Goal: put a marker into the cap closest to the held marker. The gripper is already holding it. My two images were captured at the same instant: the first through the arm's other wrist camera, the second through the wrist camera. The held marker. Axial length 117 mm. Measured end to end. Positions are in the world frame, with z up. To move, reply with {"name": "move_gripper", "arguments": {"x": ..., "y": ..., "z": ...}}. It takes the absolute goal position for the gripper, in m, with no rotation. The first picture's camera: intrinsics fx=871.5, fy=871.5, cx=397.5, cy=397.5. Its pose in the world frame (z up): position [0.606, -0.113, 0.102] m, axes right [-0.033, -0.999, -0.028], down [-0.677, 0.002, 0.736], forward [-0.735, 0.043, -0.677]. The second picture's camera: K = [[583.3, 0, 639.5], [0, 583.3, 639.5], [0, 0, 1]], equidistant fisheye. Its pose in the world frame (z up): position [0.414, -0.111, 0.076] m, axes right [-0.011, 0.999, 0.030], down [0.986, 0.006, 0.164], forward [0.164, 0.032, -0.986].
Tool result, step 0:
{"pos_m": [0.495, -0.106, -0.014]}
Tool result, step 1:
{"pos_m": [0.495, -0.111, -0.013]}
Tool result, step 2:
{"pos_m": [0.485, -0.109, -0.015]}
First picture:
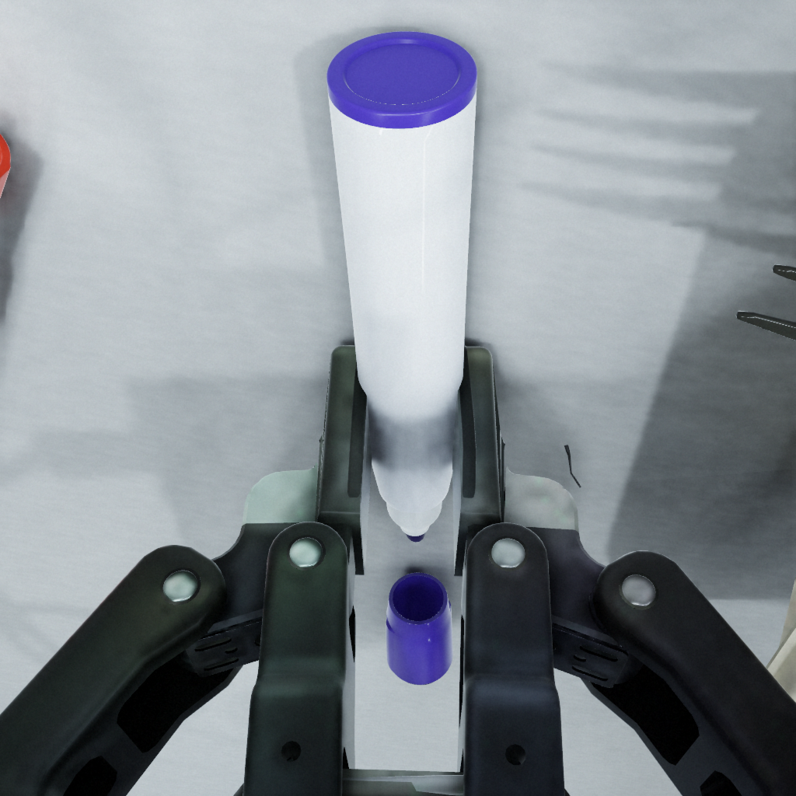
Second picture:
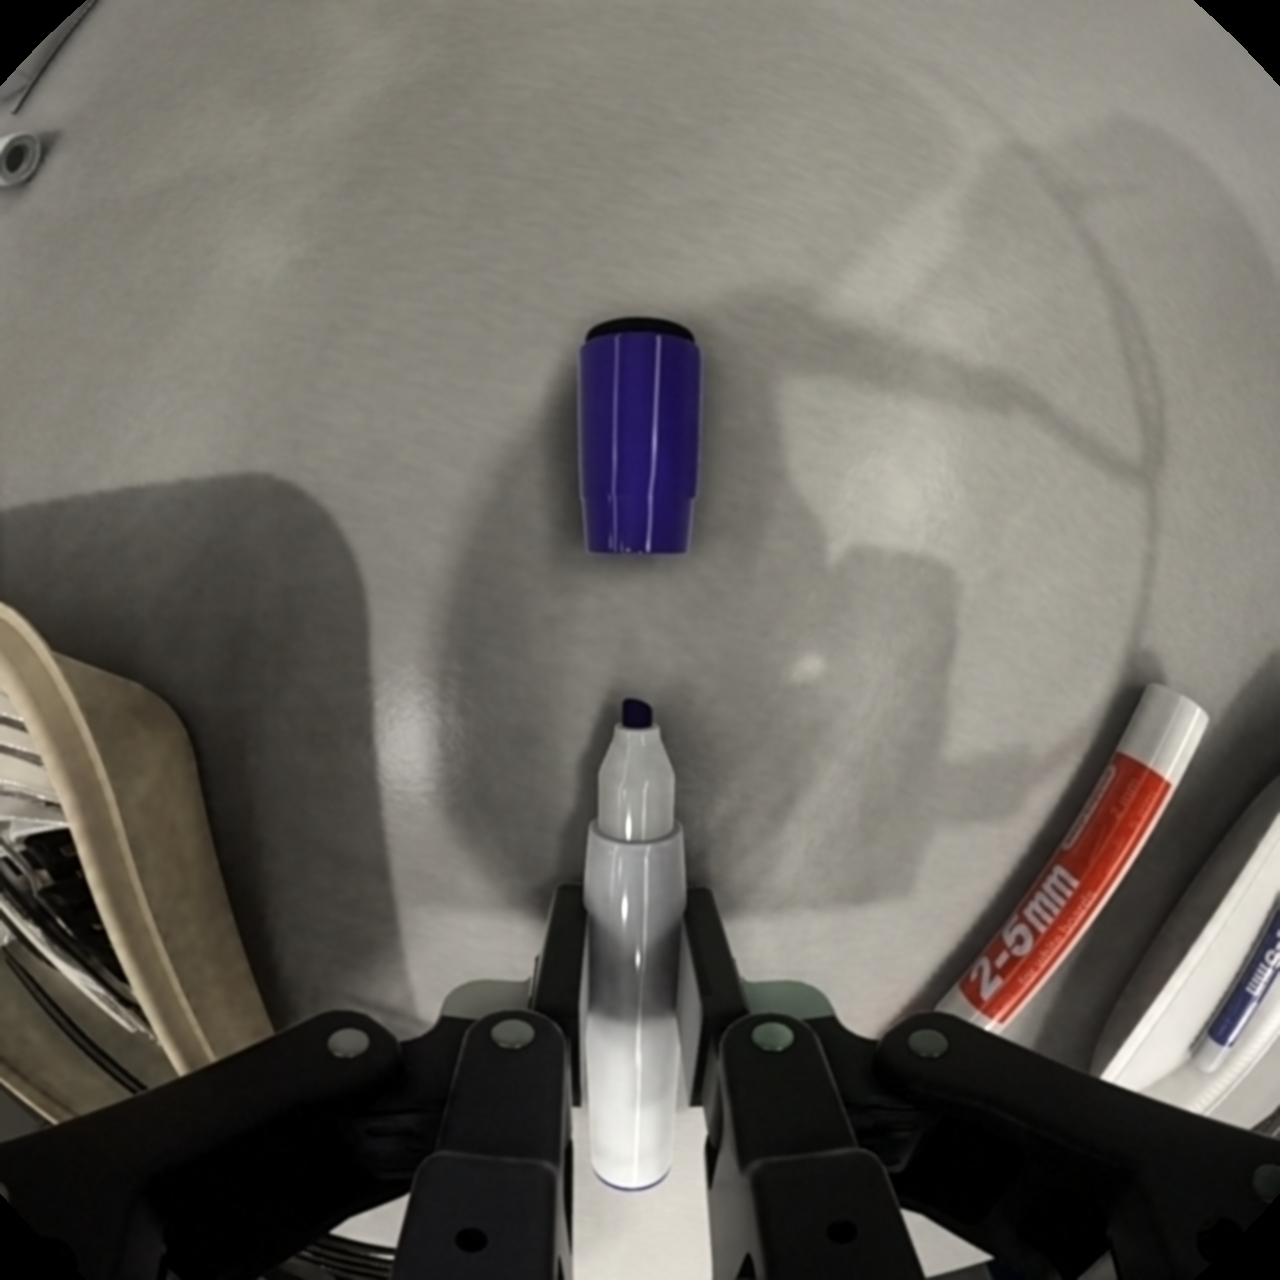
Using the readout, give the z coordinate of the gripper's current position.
-0.015 m
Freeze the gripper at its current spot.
{"name": "move_gripper", "arguments": {"x": 0.485, "y": -0.109, "z": -0.015}}
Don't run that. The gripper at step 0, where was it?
[0.495, -0.106, -0.014]
